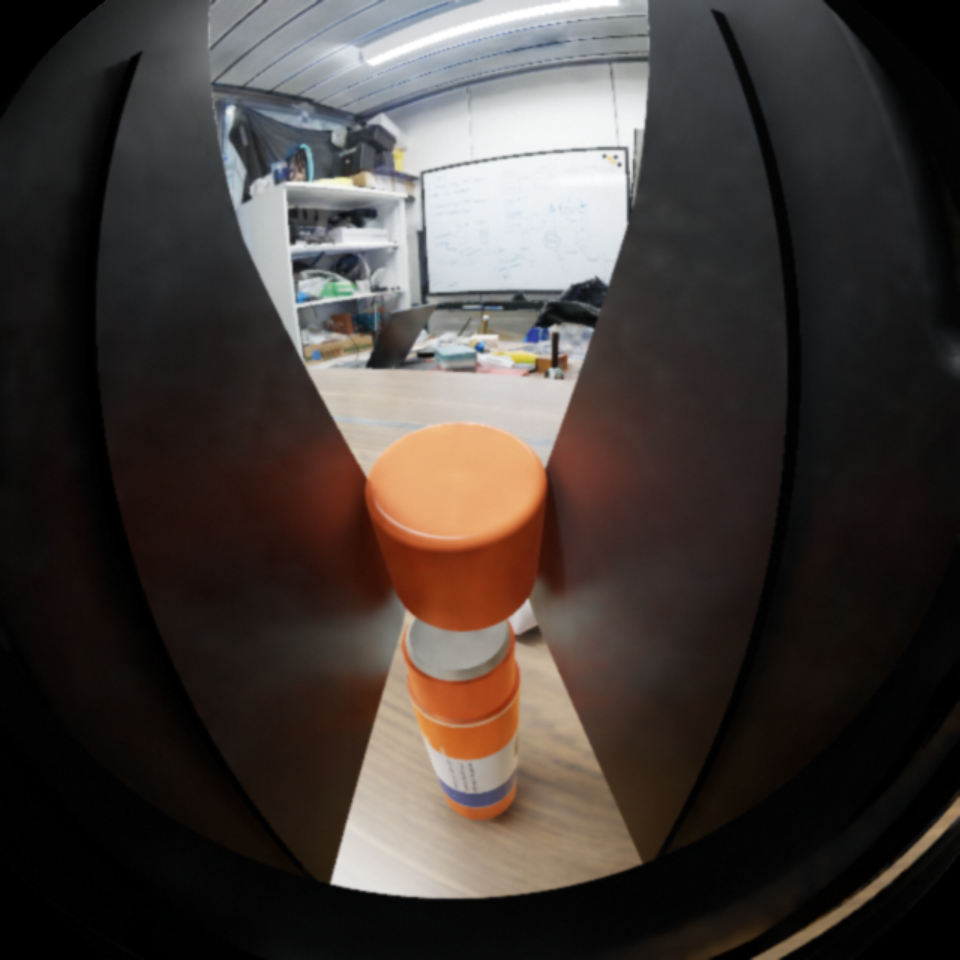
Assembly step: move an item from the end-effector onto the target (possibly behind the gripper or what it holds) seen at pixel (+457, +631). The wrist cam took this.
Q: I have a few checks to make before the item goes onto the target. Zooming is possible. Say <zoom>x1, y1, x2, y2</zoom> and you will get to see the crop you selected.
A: <zoom>260, 330, 630, 700</zoom>
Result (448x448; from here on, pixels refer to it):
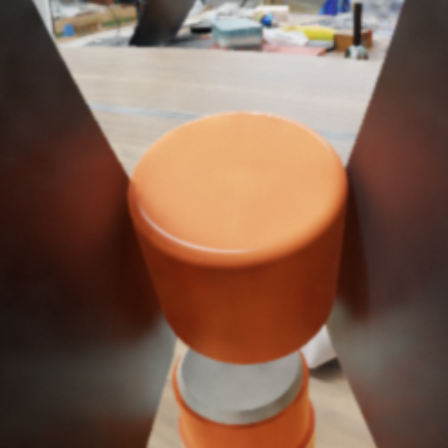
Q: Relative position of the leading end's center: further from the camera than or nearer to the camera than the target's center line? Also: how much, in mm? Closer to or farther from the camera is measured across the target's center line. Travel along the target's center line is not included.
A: 0.1 mm further
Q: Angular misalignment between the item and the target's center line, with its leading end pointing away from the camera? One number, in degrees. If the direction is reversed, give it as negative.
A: 16
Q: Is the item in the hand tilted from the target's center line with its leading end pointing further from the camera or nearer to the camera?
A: Further
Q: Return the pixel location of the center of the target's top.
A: (238, 364)
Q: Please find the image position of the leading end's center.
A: (247, 286)
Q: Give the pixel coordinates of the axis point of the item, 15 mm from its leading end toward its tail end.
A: (240, 222)
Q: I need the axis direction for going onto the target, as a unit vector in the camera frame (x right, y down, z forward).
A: [0.05, 0.89, 0.46]
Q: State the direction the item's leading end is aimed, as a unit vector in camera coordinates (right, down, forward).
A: [0.03, 0.72, 0.69]
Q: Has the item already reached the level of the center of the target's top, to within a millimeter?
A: No
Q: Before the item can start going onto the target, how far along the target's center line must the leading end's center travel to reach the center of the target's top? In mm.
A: 17.8 mm
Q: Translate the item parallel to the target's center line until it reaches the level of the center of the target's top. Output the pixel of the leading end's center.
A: (254, 362)
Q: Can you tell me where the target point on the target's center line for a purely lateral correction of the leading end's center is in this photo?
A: (229, 288)
